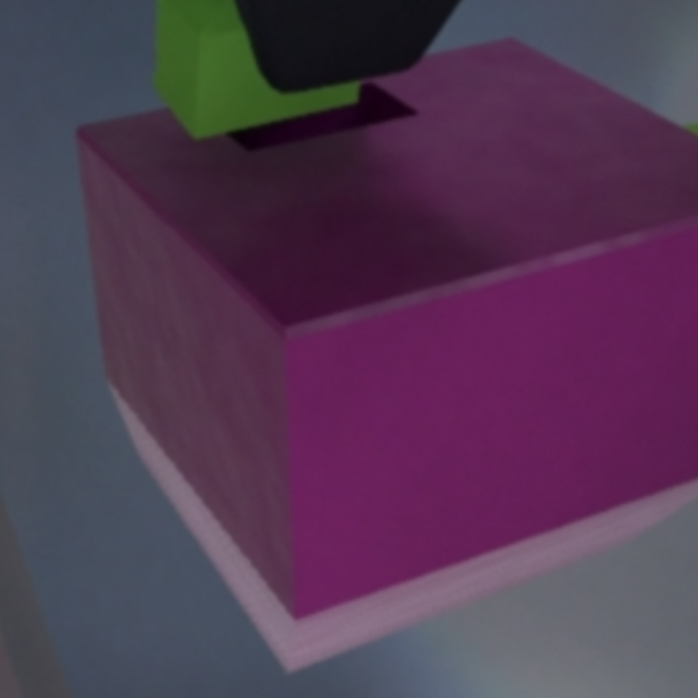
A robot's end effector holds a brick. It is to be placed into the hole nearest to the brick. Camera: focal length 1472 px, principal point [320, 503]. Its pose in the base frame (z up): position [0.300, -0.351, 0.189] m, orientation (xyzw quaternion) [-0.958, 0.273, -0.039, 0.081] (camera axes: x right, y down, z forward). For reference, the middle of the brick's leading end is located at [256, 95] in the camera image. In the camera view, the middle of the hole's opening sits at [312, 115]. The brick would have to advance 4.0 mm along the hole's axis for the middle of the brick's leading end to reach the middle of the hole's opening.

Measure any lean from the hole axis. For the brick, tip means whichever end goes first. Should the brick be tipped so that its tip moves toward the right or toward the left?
Its tip should move toward the right.
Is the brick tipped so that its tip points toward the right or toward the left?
Its tip points toward the left.
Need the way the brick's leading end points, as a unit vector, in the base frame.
[-0.35, -0.39, -0.85]
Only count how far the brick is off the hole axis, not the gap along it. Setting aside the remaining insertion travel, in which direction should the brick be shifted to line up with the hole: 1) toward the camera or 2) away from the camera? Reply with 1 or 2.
2
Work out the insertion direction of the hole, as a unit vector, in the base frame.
[-0.33, -0.60, -0.73]
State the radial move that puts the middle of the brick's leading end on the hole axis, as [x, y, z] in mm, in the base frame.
[6.3, 0.7, -3.5]
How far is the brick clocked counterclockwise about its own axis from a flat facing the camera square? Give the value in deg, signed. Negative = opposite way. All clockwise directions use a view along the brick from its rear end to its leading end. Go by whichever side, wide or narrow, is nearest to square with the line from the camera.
31
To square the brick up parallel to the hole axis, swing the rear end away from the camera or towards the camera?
away
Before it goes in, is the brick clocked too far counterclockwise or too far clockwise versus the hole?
counterclockwise
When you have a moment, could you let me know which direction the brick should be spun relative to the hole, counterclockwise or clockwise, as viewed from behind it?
Clockwise
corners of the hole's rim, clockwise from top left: [205, 116], [371, 81], [421, 113], [248, 152]
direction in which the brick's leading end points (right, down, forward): [-0.11, 0.66, 0.74]
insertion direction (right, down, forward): [0.02, 0.80, 0.59]
